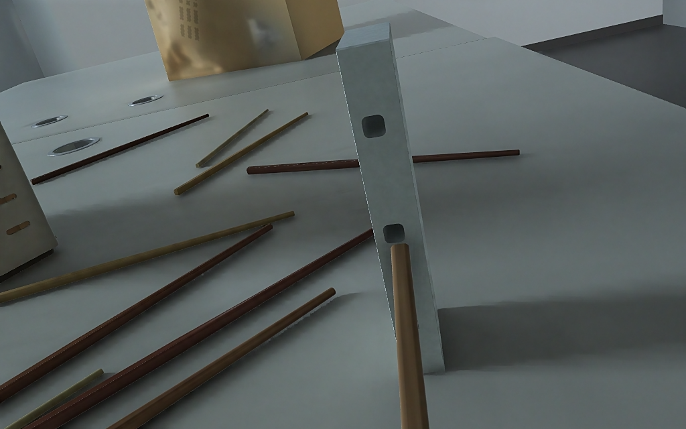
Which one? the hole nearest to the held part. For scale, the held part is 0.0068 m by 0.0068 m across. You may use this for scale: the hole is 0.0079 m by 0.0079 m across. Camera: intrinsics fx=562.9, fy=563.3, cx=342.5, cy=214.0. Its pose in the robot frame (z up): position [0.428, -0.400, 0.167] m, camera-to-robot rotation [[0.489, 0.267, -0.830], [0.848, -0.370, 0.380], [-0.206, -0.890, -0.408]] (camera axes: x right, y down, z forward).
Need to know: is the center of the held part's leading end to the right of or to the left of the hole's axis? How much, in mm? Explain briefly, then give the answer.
Leading end at (400,250), hole at (394,233)
Gap along the axis ≈ 5.9 mm
Pushed straight in, it lands at (400,242)
Its miss has a component of 5.8 px to the right
Scale that way ≈ 2.63 px/mm
Offset = 5.8 / 2.63 = 2.2 mm
Final answer: right, 2.2 mm
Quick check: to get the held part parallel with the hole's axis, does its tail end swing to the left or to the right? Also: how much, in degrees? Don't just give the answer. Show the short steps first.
Leading end at (400,250)
50 mm back along its center line: (408,342)
If it were straight, that would be at (403,333)
The difference has a component of 5.1 px to the right
At about 3.41 px/mm, that's 5.1 / 3.41 = 1.5 mm
Its tail end leans asin(1.5 / 50) = 2° that way, so its leading end points to the left
Final answer: left, 2 degrees
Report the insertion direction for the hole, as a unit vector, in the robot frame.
[-0.82, 0.57, 0.00]
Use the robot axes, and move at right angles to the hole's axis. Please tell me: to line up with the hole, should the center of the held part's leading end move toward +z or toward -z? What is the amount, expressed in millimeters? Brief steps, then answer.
Move to the right ≈ -2.2 mm, along [0.56, 0.82, -0.15]
Move away from the viewer ≈ -4.1 mm, along [-0.08, -0.12, -0.99]
z: -2.2 × -0.15 + -4.1 × -0.99 = 4.4 mm
Final answer: +z, 4.4 mm
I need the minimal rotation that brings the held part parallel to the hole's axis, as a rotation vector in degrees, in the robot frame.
[-2, -3, -1]
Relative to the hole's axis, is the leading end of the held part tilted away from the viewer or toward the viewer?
toward
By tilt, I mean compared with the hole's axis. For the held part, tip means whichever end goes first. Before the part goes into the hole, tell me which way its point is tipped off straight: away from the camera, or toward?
Toward
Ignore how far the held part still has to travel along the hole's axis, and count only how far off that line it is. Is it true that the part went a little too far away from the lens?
Yes
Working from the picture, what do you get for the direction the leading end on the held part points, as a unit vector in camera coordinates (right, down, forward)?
[0.04, -0.49, 0.87]
